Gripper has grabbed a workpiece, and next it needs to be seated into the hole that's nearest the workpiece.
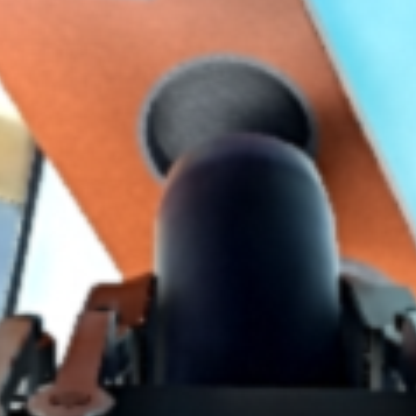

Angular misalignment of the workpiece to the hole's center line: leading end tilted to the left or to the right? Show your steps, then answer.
Leading end at (242, 192)
50 mm back along its center line: (249, 344)
If it were straight, that would be at (222, 314)
The difference has a component of 32.3 px to the right
At about 4.67 px/mm, that's 32.3 / 4.67 = 6.9 mm
Its back end leans asin(6.9 / 50) = 8° that way, so its leading end points to the left
So: Left
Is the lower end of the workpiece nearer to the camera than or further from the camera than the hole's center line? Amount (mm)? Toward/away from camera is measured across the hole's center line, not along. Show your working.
Leading end at (242, 192), hole at (227, 137)
Gap along the axis ≈ 11.3 mm
Pushed straight in, it lands at (246, 170)
Its miss has a component of 28.3 px further from the camera
Scale that way ≈ 3.28 px/mm
Offset = 28.3 / 3.28 = 8.6 mm
So: Further, 8.6 mm
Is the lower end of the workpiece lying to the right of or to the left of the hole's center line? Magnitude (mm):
Right, 6.5 mm
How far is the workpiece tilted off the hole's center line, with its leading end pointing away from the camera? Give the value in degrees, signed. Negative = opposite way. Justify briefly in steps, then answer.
If it were straight, the workpiece would be seen about 32° from end-on
It's seen about 41° from end-on
Its back end leans 41 - 32 = 9° further from the camera, so its leading end points nearer to the camera
So: -9
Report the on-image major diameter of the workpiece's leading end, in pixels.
157 px
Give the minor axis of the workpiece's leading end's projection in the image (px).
117 px
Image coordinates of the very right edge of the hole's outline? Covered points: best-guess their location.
(309, 153)
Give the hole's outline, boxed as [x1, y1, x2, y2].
[145, 61, 310, 208]
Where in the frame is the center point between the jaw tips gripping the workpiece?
(244, 283)
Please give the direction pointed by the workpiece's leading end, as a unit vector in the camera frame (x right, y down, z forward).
[0.00, -0.61, 0.79]
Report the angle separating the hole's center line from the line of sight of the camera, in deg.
29°
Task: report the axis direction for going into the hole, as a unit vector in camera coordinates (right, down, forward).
[0.12, -0.47, 0.88]
